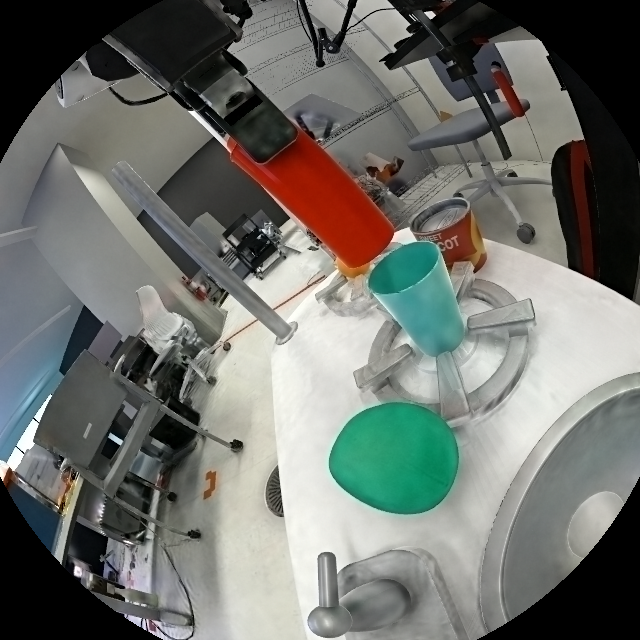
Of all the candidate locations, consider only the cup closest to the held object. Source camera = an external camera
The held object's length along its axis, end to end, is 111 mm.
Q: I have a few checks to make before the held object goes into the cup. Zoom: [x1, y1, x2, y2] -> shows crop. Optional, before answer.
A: [220, 50, 490, 320]
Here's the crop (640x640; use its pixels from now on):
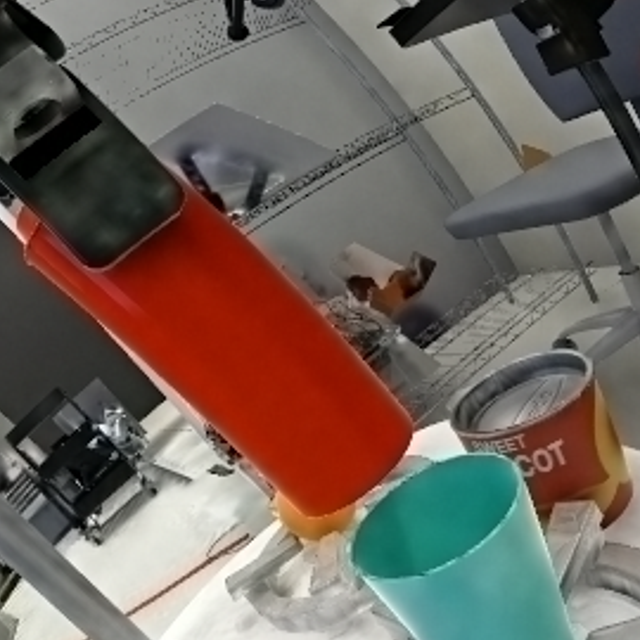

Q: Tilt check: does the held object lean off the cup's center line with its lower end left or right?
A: right

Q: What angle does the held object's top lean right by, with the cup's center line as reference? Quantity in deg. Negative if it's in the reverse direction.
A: -6
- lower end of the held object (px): (355, 465)
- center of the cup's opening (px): (432, 510)
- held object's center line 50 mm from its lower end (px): (203, 307)
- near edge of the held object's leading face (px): (371, 493)
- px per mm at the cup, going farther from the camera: 2.0
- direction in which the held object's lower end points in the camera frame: [0.69, 0.58, 0.43]

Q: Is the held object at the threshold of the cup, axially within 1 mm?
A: no
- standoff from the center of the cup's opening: 21 mm
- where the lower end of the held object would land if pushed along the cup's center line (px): (399, 529)
